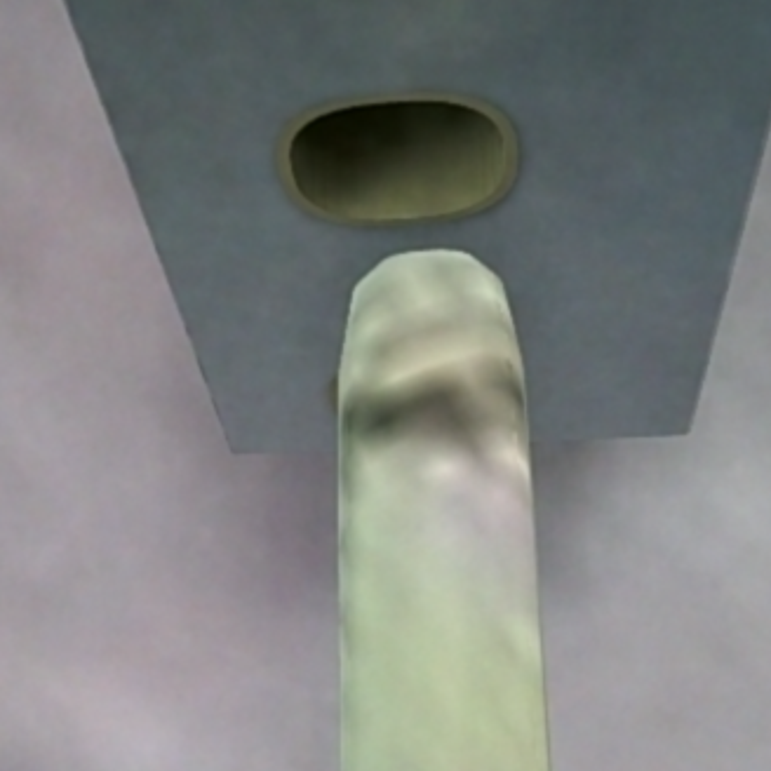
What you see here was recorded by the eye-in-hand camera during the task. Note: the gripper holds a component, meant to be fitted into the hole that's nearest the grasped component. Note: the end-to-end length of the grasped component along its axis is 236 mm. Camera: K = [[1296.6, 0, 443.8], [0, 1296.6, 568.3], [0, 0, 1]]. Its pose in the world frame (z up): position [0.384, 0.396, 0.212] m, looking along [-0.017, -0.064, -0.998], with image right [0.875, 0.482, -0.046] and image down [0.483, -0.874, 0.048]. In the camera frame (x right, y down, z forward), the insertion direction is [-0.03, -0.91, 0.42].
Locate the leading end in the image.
(427, 270)
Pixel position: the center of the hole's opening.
(398, 163)
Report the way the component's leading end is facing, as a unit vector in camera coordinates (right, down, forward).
[-0.04, -0.94, 0.33]
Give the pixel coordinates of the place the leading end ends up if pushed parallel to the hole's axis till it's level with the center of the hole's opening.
(424, 139)
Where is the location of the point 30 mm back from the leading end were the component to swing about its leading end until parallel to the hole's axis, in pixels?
(436, 606)
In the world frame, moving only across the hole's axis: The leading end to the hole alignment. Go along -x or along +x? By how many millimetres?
-x, 1 mm
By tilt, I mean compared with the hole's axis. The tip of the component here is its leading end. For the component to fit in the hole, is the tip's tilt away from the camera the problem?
No
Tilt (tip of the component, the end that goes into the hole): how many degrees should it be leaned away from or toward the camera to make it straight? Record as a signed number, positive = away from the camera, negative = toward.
5°
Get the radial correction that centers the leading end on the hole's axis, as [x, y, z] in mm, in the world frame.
[-1.5, -2.4, -2.4]
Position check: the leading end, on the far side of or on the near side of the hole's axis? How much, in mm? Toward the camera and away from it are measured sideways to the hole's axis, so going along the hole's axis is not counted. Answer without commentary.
Near side, 3 mm
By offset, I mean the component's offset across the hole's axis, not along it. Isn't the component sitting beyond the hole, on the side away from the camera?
No
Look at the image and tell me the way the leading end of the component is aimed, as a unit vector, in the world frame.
[-0.49, 0.78, -0.38]
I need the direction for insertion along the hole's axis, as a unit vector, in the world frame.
[-0.47, 0.75, -0.46]
